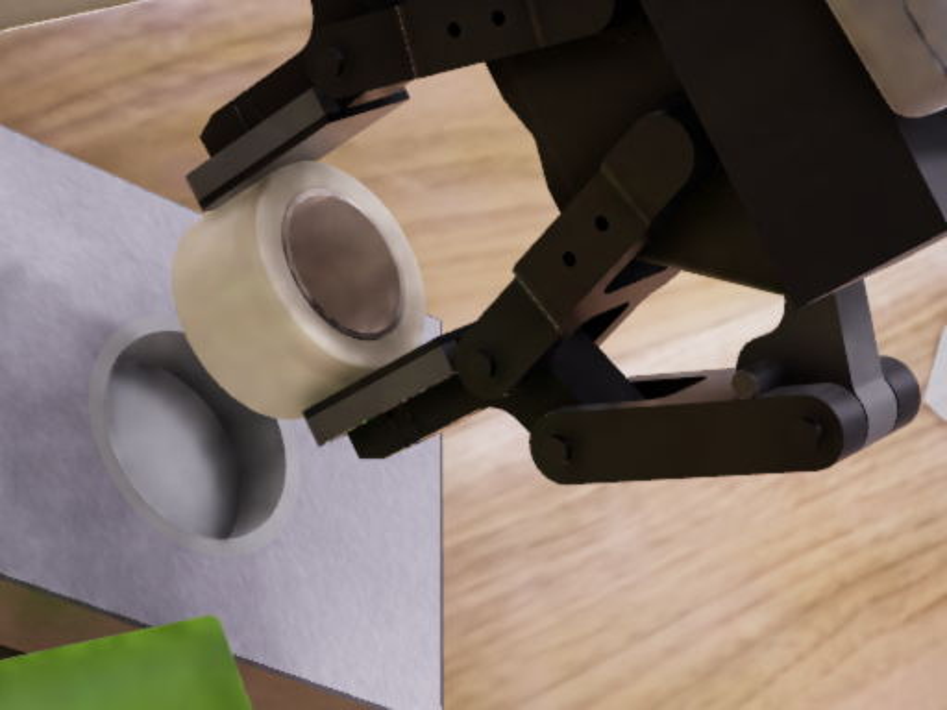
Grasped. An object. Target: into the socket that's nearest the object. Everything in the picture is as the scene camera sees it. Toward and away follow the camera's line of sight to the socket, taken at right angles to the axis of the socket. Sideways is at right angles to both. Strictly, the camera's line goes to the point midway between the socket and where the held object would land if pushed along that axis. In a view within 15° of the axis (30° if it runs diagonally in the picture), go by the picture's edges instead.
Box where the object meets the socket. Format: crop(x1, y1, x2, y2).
crop(10, 190, 530, 710)
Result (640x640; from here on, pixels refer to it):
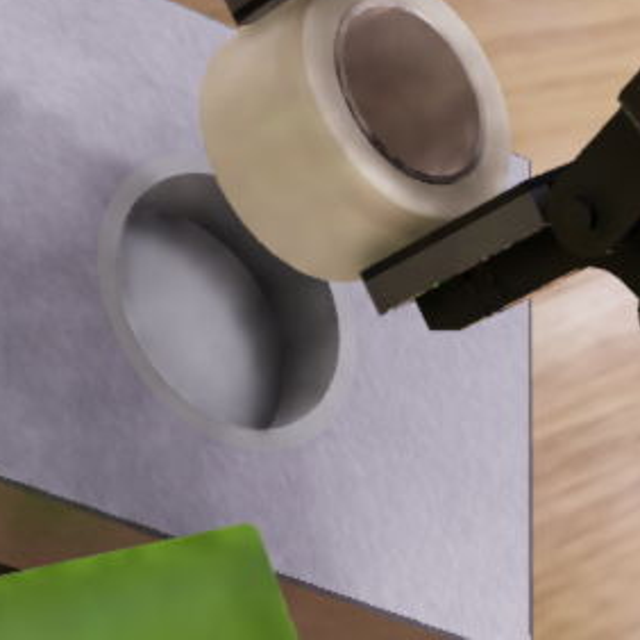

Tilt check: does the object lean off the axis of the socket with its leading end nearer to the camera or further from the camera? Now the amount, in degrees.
4 degrees nearer

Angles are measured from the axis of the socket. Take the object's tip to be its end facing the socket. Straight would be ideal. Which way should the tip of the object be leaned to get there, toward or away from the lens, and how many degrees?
Away from the lens, 4°

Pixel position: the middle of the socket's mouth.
(230, 300)

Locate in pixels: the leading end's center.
(302, 156)

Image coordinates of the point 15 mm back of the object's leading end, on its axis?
(373, 113)

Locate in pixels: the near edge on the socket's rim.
(146, 356)

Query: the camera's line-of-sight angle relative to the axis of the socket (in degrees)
45

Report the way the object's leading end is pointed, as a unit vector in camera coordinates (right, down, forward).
[-0.71, 0.40, 0.58]

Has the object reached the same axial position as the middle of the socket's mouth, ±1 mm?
no

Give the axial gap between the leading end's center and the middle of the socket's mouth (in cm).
2.8

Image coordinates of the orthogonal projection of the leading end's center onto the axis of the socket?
(347, 226)

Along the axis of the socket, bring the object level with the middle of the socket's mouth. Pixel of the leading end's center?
(187, 232)

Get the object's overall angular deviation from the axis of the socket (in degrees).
5
